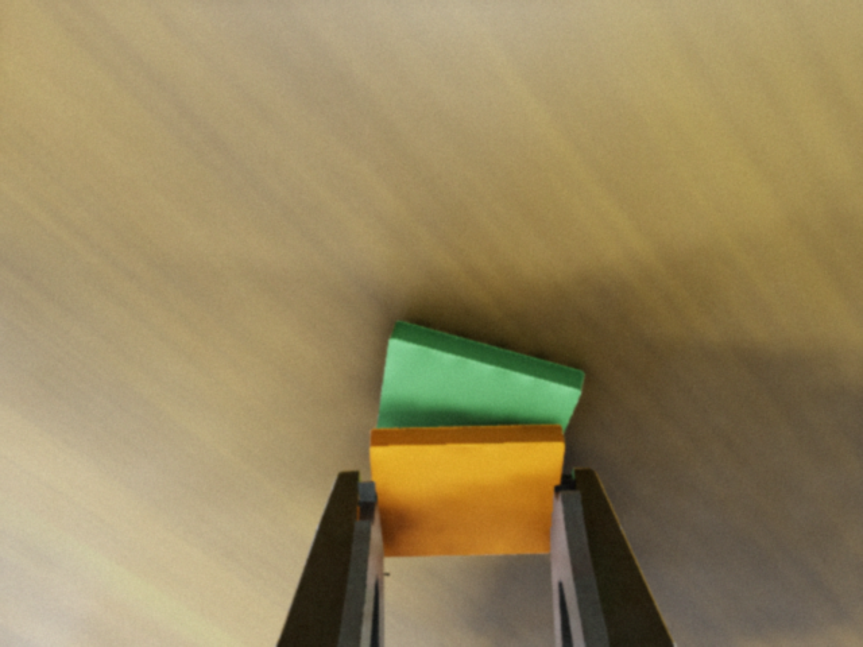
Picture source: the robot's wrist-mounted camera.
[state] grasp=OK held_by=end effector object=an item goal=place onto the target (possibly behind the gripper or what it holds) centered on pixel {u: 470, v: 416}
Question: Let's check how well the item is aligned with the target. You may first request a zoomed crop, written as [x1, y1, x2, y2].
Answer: [260, 210, 680, 630]
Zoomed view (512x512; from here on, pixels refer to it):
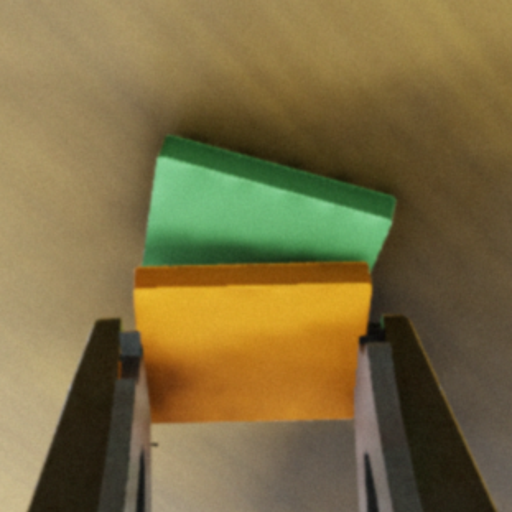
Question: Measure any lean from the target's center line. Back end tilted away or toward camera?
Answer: toward
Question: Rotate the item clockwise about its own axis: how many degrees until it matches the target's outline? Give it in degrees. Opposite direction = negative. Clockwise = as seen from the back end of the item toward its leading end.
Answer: 8
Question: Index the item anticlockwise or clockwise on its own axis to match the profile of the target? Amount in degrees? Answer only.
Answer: clockwise, 8°
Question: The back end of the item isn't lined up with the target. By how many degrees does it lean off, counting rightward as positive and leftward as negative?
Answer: +14°
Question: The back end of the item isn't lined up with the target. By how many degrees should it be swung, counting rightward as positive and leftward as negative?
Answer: -14°
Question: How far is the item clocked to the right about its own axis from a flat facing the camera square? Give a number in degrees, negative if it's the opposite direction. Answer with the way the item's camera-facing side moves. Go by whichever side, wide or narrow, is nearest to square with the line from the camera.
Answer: 3
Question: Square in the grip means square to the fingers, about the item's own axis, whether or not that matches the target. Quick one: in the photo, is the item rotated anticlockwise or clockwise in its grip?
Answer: It's rotated clockwise in its grip.
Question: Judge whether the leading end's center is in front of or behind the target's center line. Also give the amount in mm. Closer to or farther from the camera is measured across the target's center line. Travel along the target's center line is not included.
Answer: behind, 8 mm
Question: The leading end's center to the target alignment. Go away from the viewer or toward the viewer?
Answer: toward
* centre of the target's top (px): (256, 251)
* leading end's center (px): (249, 334)
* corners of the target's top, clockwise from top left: (156, 156), (394, 222), (344, 335), (139, 277)
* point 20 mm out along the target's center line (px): (211, 417)
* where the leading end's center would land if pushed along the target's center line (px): (261, 292)
